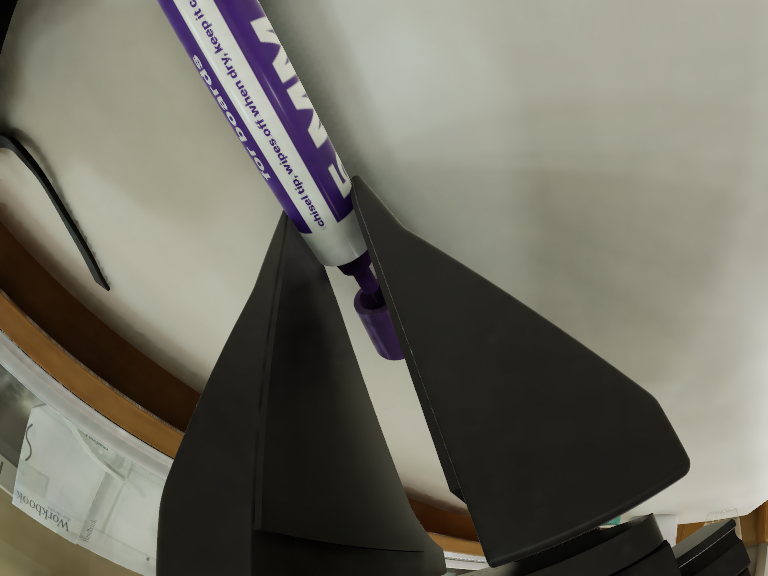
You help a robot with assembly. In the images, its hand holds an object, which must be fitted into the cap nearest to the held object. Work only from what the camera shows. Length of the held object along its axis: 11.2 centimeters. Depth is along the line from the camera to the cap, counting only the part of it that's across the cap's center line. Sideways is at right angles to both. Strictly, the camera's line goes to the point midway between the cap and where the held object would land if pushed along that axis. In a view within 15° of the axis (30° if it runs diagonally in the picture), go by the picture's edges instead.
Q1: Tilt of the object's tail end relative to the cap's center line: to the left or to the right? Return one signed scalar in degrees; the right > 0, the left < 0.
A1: -0.9
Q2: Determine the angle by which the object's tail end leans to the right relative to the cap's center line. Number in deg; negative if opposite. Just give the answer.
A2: -0.9
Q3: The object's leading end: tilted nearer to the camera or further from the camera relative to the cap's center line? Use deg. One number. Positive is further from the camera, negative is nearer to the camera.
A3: 1.4
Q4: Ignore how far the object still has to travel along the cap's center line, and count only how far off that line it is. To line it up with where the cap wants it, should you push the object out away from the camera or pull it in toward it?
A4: Push out
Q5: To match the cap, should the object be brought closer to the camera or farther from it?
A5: Farther
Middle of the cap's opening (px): (376, 295)
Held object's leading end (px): (373, 292)
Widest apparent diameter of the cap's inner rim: 37 px
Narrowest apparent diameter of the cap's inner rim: 24 px
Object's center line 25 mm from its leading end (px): (335, 226)
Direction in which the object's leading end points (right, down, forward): [0.35, 0.64, 0.68]
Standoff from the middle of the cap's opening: 4.6 mm
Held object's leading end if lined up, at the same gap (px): (370, 285)
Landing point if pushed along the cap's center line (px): (378, 302)
